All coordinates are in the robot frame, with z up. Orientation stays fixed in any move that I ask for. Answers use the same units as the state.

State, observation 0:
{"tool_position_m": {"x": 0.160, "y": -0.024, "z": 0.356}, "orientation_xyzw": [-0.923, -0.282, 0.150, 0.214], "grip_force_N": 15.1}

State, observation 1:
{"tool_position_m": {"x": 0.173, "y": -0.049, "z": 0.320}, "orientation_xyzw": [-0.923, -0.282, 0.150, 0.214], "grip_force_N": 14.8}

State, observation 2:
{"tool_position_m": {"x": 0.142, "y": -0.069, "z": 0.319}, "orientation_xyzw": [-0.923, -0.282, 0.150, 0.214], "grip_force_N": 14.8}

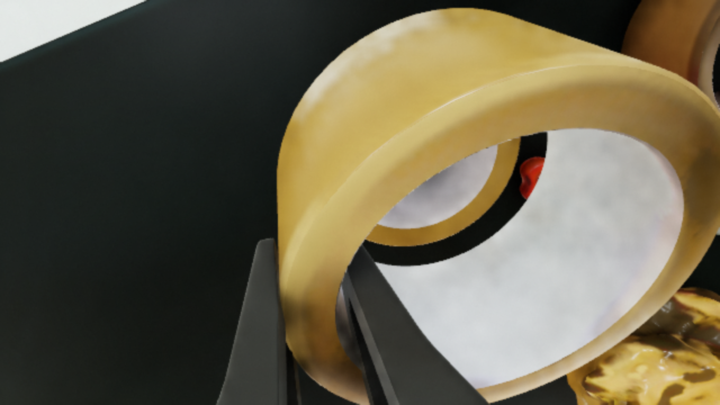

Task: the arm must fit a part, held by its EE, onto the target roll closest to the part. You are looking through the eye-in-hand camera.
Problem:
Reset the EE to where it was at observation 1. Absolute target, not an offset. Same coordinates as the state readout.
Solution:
{"x": 0.173, "y": -0.049, "z": 0.320}

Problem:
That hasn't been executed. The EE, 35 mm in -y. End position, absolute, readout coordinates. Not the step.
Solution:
{"x": 0.142, "y": -0.104, "z": 0.319}
